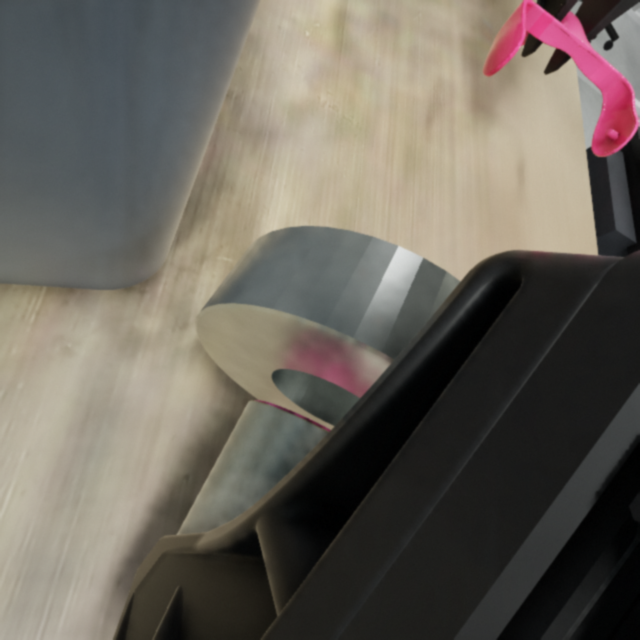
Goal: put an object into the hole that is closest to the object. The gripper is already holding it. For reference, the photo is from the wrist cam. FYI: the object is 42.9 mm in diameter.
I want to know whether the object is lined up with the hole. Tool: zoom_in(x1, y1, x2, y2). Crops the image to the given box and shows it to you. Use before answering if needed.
zoom_in(220, 300, 460, 540)
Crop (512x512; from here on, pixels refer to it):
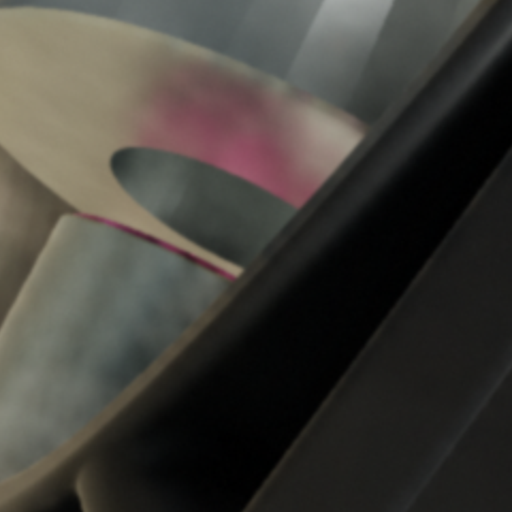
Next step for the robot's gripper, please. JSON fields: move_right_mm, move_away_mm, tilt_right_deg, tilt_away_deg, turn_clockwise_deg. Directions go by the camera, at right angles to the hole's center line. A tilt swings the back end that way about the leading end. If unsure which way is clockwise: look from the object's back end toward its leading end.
{"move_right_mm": 2.8, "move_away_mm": -1.9, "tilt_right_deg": -2, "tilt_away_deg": -5, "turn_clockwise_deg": 0}
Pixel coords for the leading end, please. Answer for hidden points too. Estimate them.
(188, 274)
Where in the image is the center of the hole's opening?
(232, 225)
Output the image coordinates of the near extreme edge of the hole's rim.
(254, 183)
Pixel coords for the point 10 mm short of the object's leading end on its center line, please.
(159, 336)
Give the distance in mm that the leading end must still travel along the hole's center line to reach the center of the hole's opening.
9.5 mm
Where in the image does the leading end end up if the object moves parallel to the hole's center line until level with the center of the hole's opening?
(215, 220)
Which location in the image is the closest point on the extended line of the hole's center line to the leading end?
(205, 280)
